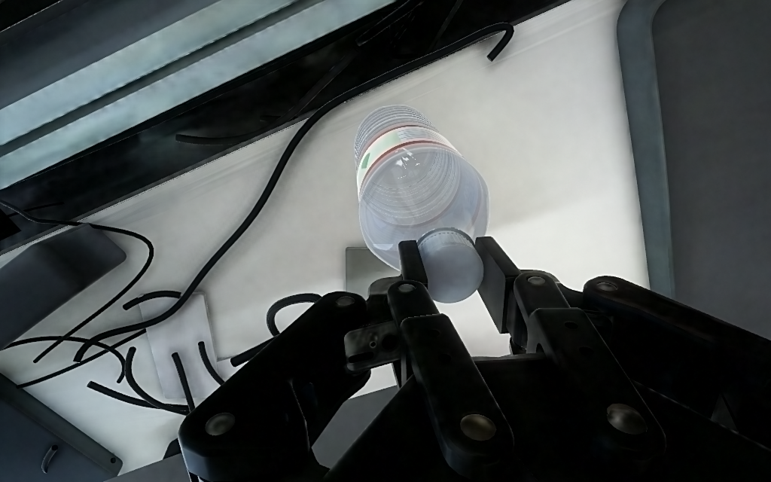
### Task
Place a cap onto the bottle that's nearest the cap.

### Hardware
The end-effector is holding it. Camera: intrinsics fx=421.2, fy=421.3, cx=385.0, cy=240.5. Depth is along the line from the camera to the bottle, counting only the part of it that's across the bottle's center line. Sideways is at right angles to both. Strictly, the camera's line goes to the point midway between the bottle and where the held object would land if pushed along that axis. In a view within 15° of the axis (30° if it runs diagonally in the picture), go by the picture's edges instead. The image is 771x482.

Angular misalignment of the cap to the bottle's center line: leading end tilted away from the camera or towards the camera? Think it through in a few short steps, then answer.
If it were straight, the cap would be seen about 31° from end-on
It's seen about 26° from end-on
Its tail end leans 31 - 26 = 5° towards the camera, so its leading end points away from the camera
=> away

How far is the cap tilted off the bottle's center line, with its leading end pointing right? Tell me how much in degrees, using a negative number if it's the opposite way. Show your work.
Leading end at [443, 257]
10 mm back along its center line: [447, 267]
If it were straight, that would be at [448, 269]
The difference has a component of 0.1 px left
At about 2.57 px/mm, that's 0.1 / 2.57 = 0.0 mm
Its tail end leans asin(0.0 / 10) = 0° that way
=> 0

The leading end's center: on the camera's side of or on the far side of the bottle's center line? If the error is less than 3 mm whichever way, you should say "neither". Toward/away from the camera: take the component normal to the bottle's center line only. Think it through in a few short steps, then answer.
Leading end at [443, 257], bottle at [438, 244]
Gap along the axis ≈ 8.5 mm
Pushed straight on, it lands at [439, 248]
Its miss has a component of 3.3 px away from the camera
Scale that way ≈ 2.02 px/mm
Offset = 3.3 / 2.02 = 1.6 mm
=> neither
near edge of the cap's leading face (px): [431, 229]
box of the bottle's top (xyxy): [411, 219, 465, 268]
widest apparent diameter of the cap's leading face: 67 px
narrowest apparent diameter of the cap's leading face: 60 px
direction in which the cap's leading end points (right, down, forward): [-0.04, -0.36, 0.93]
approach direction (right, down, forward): [-0.09, -0.44, 0.89]
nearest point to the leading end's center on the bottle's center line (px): [442, 254]
